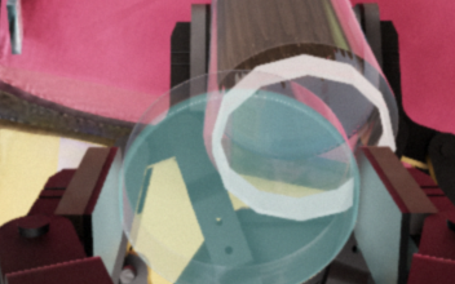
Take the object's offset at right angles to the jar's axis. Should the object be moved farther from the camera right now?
Yes
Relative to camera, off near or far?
Near
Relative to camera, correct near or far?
Far
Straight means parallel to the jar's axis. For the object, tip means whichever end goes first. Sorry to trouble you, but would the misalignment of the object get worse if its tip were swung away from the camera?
Yes
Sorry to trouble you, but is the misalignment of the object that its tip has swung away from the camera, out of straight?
Yes
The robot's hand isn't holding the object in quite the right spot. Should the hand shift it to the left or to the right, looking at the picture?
It should shift it to the right.
